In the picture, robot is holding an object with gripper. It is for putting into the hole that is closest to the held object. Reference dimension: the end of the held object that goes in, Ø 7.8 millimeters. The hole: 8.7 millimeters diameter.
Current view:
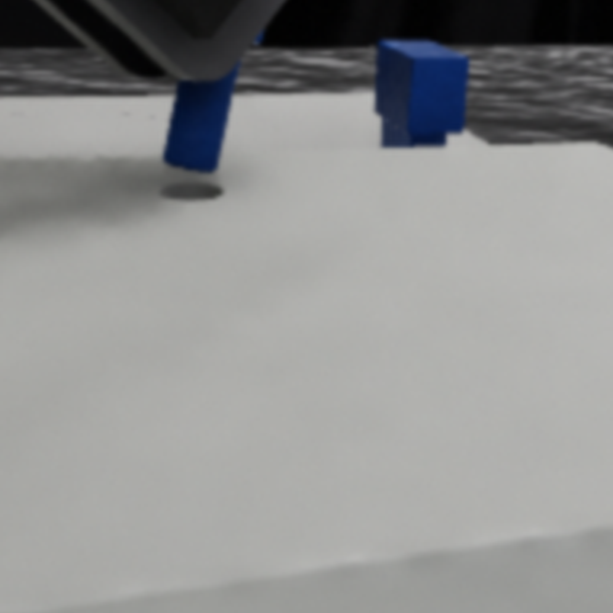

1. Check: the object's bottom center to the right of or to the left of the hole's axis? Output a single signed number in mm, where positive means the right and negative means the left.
0

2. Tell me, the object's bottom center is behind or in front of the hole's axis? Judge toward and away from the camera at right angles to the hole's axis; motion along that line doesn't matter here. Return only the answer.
behind

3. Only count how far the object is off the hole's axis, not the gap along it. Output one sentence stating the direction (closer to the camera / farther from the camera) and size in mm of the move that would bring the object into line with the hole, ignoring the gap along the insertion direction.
Move it 4 mm closer to the camera.

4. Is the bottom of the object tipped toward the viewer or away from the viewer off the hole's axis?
toward

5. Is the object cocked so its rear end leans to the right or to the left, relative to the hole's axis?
right

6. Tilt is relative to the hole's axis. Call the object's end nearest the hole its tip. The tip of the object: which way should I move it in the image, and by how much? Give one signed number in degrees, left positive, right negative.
-11°

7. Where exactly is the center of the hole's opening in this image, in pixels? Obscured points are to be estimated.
(190, 190)

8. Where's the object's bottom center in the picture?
(189, 167)

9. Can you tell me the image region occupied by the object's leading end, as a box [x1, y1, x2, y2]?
[161, 161, 216, 173]

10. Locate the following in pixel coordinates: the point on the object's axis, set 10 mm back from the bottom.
(203, 97)

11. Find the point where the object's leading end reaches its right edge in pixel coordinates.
(216, 172)

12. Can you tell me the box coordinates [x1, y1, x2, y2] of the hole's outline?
[158, 181, 222, 199]

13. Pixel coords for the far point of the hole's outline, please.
(190, 181)

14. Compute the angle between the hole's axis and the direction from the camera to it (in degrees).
74 degrees

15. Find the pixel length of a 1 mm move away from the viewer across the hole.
2.1

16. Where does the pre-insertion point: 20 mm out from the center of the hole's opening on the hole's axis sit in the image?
(192, 44)

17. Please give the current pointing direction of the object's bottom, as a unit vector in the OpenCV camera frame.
[-0.21, 0.97, 0.08]

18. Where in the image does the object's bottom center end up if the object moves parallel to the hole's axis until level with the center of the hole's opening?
(189, 182)

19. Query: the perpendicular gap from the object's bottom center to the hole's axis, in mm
4 mm
